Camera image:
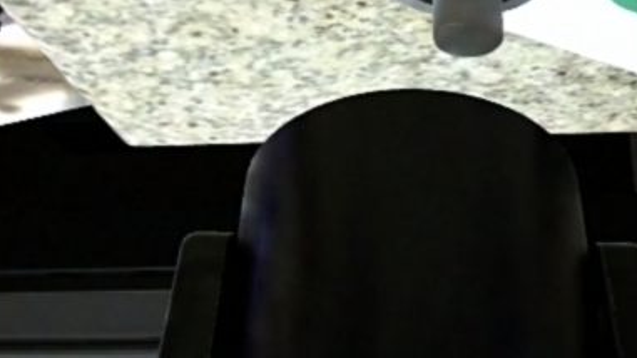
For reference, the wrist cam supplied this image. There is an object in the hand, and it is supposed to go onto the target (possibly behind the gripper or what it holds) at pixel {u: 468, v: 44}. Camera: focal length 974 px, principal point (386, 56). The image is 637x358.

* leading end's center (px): (411, 198)
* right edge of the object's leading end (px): (577, 196)
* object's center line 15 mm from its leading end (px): (410, 283)
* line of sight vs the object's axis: 53.7 degrees
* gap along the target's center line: 0.028 m
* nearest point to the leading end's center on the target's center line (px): (472, 199)
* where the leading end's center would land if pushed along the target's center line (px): (411, 43)
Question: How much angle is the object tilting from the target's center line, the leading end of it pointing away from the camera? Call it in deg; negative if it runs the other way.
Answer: 16.4
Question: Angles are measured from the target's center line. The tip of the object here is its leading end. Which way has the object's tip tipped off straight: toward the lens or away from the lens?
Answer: Away from the lens, by 16.4°.
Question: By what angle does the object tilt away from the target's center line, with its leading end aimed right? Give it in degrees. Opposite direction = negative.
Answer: -0.8
